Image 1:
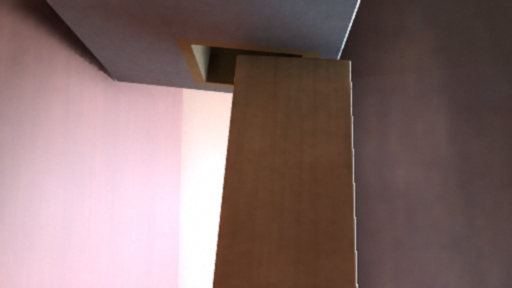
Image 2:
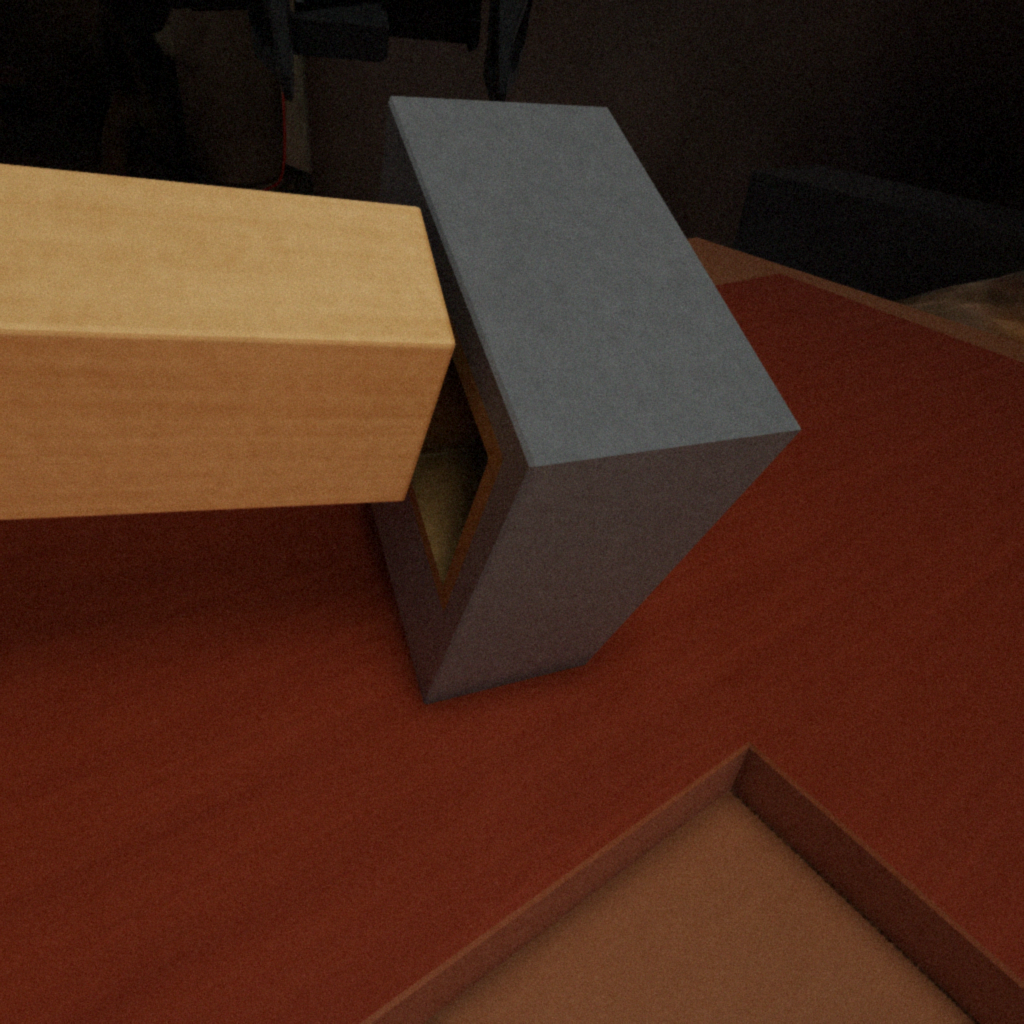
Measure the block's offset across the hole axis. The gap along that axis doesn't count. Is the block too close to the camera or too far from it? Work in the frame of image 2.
Too close

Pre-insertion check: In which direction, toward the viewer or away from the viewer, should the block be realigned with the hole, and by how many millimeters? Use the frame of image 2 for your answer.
Away from the viewer, 9.0 mm

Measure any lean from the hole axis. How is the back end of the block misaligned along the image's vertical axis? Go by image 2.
Tilted up

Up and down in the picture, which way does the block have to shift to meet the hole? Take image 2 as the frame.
Down

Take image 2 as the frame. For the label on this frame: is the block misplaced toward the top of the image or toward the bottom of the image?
Top
